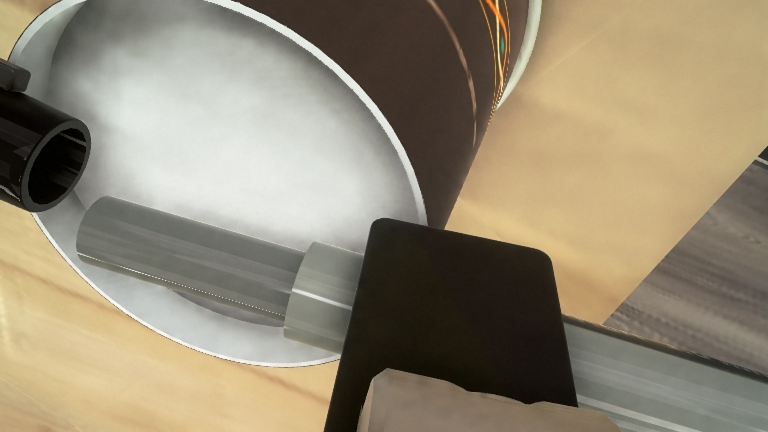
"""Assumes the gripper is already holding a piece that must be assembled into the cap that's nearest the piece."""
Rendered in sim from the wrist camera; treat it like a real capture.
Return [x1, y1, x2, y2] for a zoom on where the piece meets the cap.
[0, 0, 420, 420]
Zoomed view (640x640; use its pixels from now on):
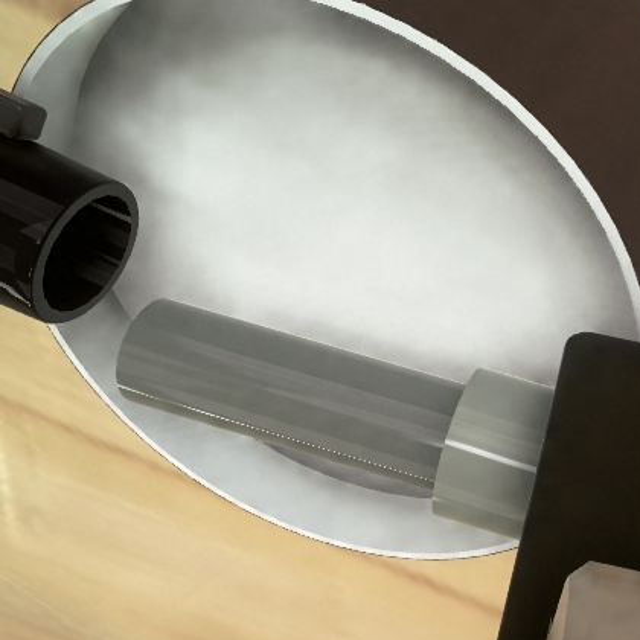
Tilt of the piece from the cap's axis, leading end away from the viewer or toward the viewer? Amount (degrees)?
away, 7°
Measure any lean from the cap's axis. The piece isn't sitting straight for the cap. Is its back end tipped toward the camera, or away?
Toward
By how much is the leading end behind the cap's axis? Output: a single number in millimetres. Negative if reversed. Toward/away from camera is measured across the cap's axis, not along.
+2.3
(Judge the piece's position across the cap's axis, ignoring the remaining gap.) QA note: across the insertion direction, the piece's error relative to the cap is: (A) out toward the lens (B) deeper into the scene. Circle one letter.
B
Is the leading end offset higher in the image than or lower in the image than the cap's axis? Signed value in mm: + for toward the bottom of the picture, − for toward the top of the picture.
+5.0
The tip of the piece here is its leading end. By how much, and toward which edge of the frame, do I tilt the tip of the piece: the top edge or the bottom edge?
7° toward the top edge
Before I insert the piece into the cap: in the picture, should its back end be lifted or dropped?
Dropped
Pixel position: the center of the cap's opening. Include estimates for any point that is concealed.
(89, 253)
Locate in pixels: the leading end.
(152, 349)
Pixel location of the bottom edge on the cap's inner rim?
(56, 311)
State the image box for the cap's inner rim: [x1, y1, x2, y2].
[42, 195, 131, 311]
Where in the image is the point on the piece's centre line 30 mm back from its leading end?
(498, 451)
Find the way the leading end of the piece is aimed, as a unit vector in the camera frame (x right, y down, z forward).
[-0.96, -0.27, 0.06]
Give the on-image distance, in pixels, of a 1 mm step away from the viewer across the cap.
6.6
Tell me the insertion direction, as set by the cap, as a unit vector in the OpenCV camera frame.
[-0.91, -0.41, -0.04]
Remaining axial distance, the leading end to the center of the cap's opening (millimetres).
7.2 mm
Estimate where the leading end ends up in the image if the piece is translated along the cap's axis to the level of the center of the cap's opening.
(71, 314)
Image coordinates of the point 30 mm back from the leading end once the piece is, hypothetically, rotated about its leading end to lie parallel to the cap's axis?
(484, 494)
